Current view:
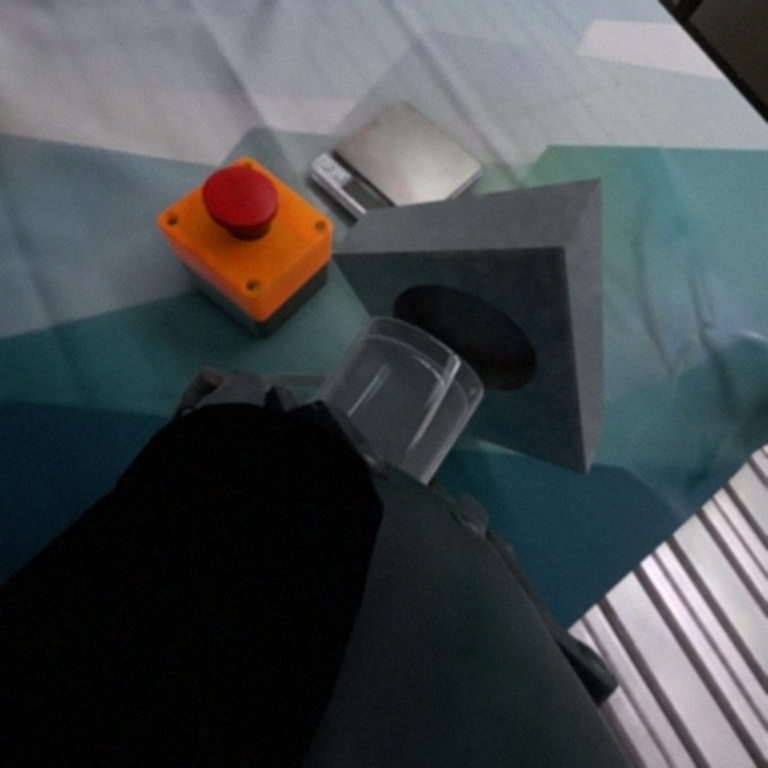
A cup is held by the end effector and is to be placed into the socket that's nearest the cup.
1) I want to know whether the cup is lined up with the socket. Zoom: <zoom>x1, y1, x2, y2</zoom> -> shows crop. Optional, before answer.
<zoom>320, 210, 620, 510</zoom>
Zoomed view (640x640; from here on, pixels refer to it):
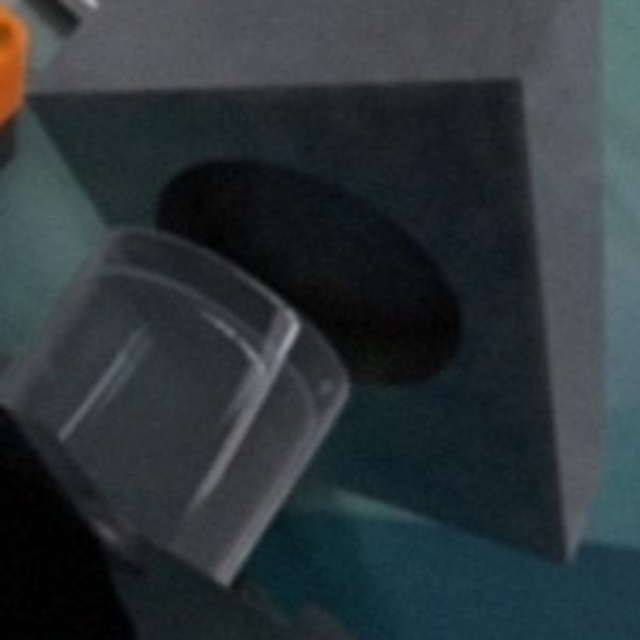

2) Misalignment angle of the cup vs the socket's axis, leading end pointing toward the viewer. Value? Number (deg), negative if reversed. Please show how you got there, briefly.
If it were straight, the cup would be seen about 64° from end-on
It's seen about 71° from end-on
Its rear end leans 71 - 64 = 7° away from the viewer, so its leading end points toward the viewer
Final answer: 7

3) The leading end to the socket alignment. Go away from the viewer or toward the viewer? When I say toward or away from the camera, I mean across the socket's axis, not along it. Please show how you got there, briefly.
Leading end at (218, 322), socket at (295, 286)
Gap along the axis ≈ 6.6 mm
Pushed straight in, it lands at (231, 302)
Its miss has a component of 45.9 px away from the viewer
Scale that way ≈ 2.15 px/mm
Offset = 45.9 / 2.15 = 21.3 mm
Final answer: Toward

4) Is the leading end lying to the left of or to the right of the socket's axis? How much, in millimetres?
Left, 10.5 mm

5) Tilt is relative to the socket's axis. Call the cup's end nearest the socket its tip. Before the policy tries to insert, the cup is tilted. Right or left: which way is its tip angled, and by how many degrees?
Right, 2 degrees
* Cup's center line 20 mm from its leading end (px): (174, 388)
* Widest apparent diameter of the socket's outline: 337 px
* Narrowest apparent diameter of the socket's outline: 180 px
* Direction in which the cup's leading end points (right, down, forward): [0.55, -0.80, 0.22]
